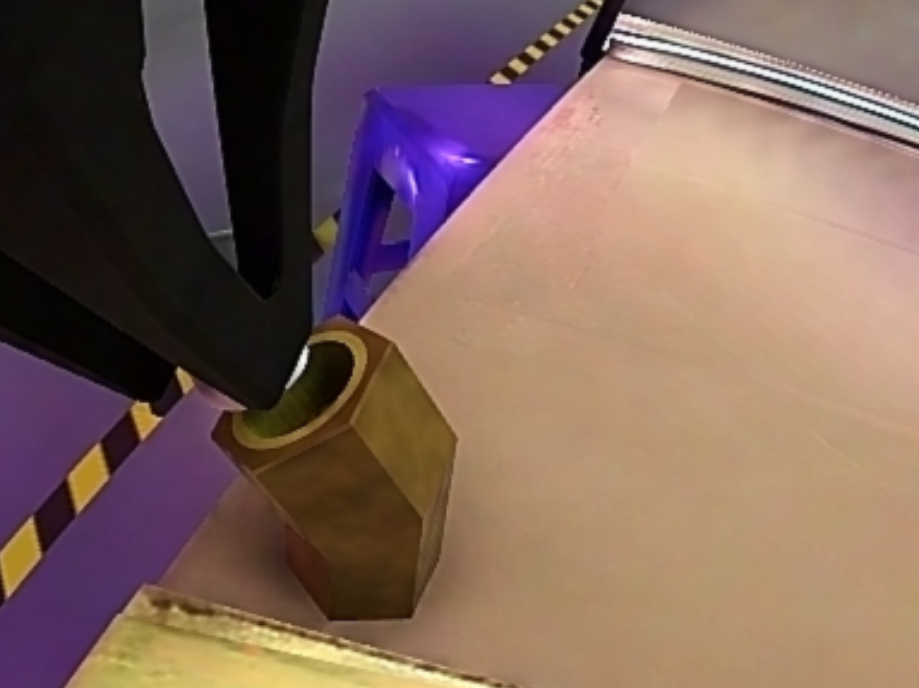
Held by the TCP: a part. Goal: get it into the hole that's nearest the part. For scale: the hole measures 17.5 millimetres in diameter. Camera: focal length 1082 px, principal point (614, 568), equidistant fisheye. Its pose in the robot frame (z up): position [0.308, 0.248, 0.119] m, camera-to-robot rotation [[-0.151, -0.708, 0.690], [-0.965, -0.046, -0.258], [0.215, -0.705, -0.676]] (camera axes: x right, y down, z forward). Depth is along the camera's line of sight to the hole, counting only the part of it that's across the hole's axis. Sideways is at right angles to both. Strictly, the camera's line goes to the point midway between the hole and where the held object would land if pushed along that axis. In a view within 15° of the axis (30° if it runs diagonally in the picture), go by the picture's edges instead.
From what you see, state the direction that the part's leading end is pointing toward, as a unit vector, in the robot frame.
[0.11, -0.34, -0.93]
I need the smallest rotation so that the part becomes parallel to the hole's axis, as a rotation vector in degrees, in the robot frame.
[-13, 2, -2]
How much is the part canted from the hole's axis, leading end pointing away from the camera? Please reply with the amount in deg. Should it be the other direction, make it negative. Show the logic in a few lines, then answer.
If it were straight, the part would be seen about 61° from end-on
It's seen about 53° from end-on
Its rear end leans 61 - 53 = 8° towards the camera, so its leading end points away from the camera
Answer: +8
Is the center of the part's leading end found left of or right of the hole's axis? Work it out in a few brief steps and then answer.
Leading end at (253, 369), hole at (297, 388)
Gap along the axis ≈ 4.4 mm
Pushed straight in, it lands at (270, 391)
Its miss has a component of 23.5 px left
Scale that way ≈ 7.43 px/mm
Offset = 23.5 / 7.43 = 3.2 mm
Answer: left
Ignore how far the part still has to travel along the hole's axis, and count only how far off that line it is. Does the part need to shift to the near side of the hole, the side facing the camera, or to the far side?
near
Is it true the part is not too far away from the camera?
No
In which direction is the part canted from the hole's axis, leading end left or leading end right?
left
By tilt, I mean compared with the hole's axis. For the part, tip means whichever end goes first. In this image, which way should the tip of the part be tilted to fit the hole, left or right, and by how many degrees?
Right, 10 degrees
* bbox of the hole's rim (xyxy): [243, 340, 354, 438]
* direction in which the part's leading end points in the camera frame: [0.11, 0.59, 0.80]
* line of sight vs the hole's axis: 59 degrees
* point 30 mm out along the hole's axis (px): (171, 220)
